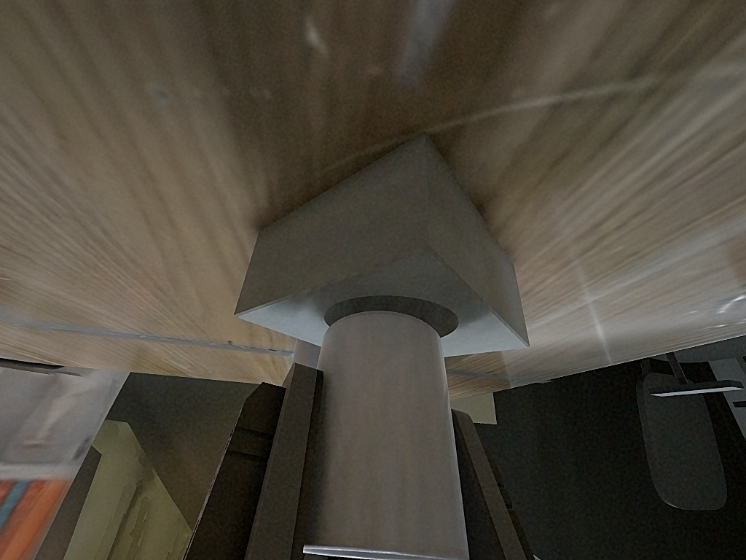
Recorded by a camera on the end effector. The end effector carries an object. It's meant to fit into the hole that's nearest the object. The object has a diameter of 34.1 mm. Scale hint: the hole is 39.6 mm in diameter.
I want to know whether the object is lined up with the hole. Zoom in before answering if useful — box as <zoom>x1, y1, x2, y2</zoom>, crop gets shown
<zoom>130, 120, 570, 560</zoom>
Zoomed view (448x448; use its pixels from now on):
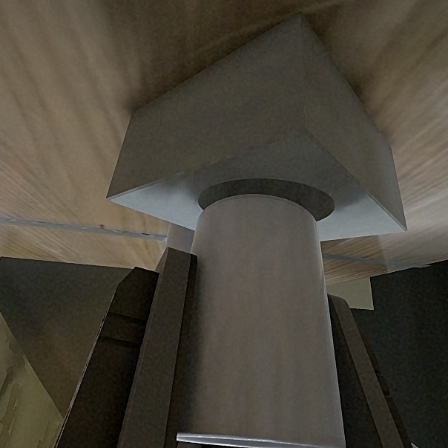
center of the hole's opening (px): (265, 207)
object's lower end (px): (256, 231)
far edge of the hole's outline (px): (263, 227)
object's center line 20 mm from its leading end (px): (253, 305)
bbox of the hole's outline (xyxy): [197, 178, 334, 227]
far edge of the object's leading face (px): (256, 259)
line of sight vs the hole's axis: 70°
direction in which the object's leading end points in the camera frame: [0.06, -0.71, 0.70]
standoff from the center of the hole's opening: 7.2 mm
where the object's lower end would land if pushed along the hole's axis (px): (257, 206)
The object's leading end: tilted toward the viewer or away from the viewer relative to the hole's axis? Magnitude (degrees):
16° away
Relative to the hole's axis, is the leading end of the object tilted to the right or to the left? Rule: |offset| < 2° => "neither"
neither
